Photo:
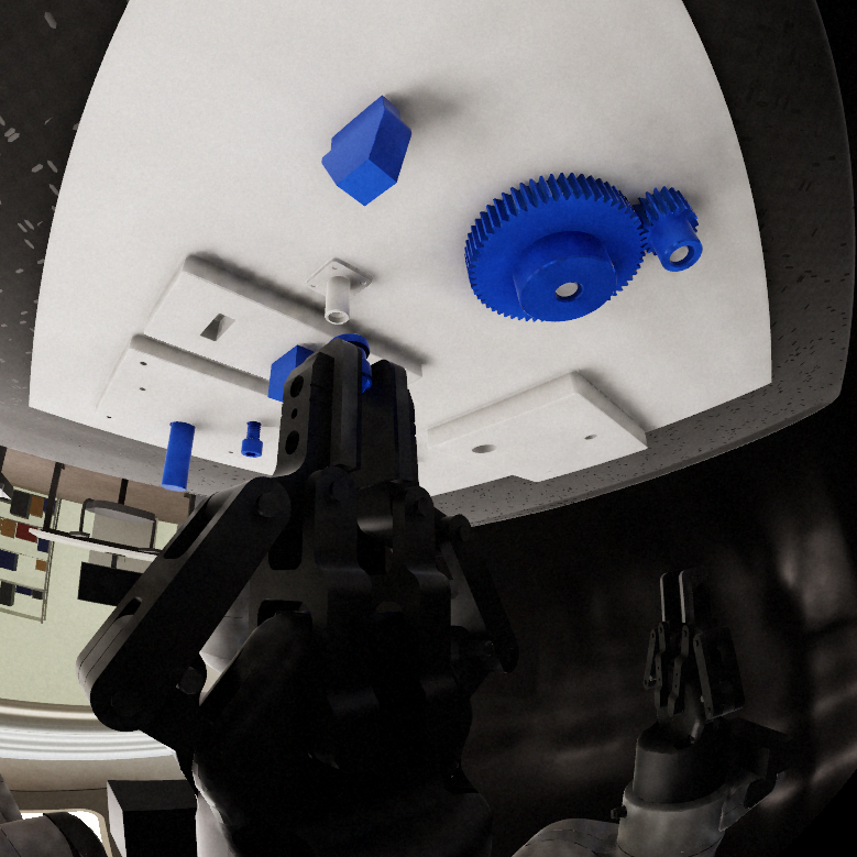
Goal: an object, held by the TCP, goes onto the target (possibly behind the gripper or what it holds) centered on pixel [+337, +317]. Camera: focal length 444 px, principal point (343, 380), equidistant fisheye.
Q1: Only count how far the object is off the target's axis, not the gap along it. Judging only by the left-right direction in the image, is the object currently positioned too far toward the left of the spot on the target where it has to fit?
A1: No

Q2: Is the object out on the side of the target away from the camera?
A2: No

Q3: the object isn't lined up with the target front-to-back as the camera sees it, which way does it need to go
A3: back, away from the camera

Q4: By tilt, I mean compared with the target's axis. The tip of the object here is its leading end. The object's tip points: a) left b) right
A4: a

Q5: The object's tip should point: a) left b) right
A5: b

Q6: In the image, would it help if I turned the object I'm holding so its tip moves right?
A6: Yes

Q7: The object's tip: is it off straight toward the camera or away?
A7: Away, by 7°.

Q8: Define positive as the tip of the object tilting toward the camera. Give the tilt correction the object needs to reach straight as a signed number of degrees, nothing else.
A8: 7
